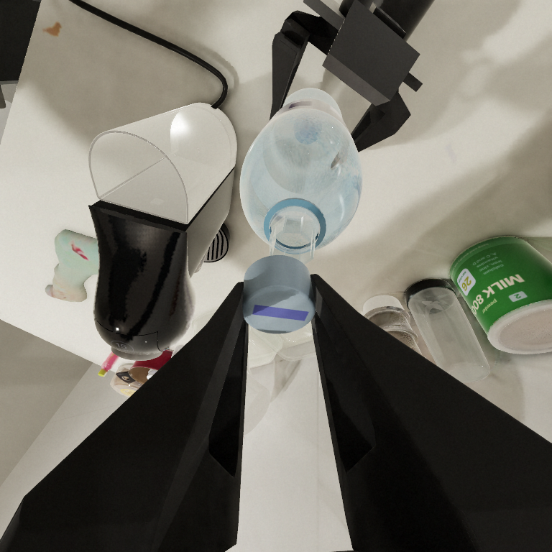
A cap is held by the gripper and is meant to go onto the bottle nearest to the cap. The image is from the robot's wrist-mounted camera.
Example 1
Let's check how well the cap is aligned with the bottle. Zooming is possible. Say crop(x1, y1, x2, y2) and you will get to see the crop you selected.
crop(200, 190, 350, 340)
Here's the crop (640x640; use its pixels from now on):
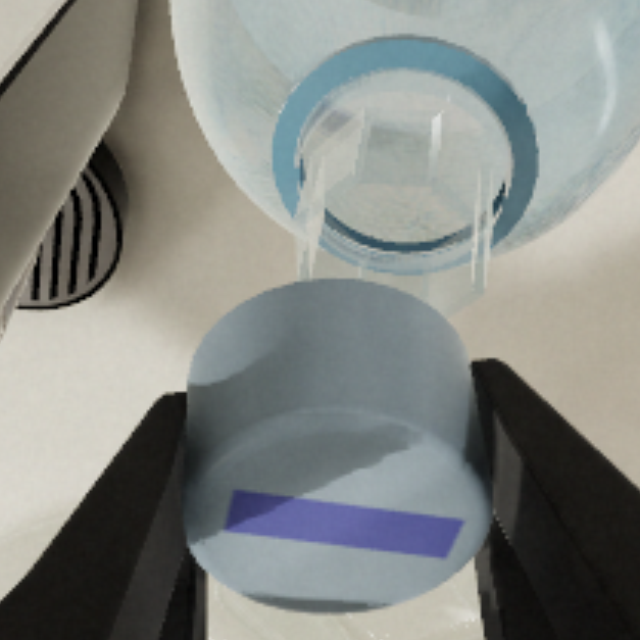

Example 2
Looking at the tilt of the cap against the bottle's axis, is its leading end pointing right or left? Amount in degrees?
left, 9°

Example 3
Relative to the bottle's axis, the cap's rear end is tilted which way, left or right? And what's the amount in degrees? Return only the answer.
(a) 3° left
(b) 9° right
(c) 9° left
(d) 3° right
b
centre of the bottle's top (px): (390, 257)

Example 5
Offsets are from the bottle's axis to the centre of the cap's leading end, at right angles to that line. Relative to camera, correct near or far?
Near
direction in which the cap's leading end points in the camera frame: [-0.04, -0.66, 0.75]

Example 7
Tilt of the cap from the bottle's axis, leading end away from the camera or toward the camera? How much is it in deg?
away, 2°

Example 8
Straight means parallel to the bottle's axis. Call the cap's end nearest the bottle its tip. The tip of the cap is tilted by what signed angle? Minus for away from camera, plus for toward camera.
-2°
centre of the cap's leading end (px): (330, 393)
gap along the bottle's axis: 17.7 mm
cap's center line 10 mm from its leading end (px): (334, 466)
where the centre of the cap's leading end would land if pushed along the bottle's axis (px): (349, 286)
